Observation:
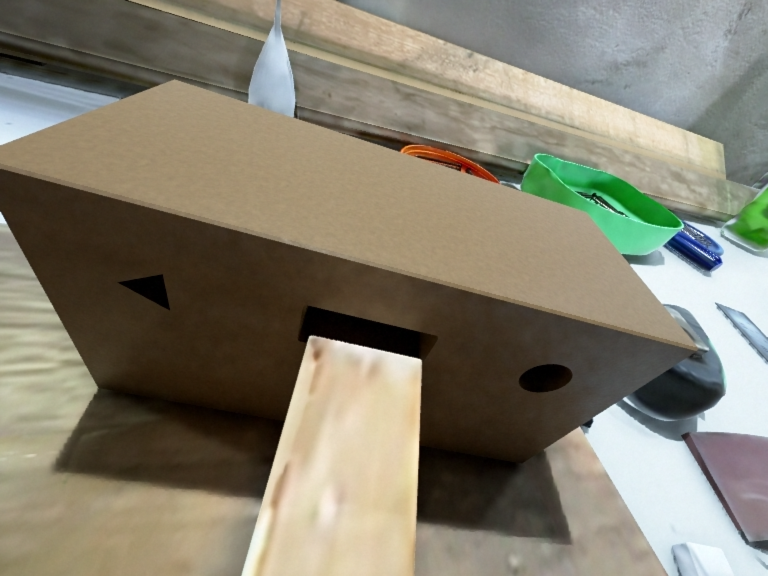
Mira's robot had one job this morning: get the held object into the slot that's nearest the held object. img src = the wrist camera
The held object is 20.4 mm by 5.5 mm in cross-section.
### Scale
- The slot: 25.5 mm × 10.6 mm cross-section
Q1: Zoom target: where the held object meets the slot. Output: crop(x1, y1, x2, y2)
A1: crop(200, 256, 520, 576)
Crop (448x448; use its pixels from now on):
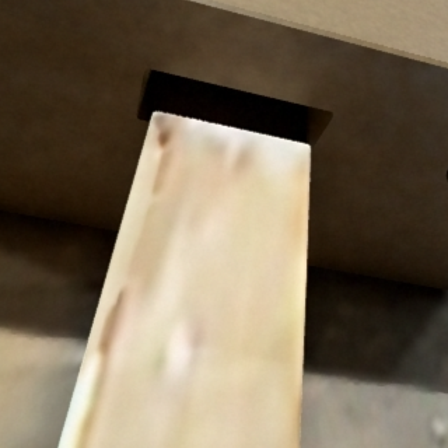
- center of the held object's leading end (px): x=230, y=136
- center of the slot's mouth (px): x=233, y=115
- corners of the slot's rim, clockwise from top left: x=144, y=67, x=335, y=112, x=307, y=156, x=135, y=118
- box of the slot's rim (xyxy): [135, 67, 335, 156]
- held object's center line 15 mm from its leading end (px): x=210, y=259
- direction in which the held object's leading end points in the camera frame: [0.10, -0.78, 0.62]
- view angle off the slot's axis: 51°
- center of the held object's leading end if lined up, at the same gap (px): x=230, y=138

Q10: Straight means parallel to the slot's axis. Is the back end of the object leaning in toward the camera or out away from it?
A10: away

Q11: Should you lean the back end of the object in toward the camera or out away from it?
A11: toward

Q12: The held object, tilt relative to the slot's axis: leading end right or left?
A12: right

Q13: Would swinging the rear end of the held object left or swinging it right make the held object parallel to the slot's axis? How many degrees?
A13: 2° right

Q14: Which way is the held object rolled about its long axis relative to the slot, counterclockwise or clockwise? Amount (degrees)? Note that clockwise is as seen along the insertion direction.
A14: 1° counterclockwise
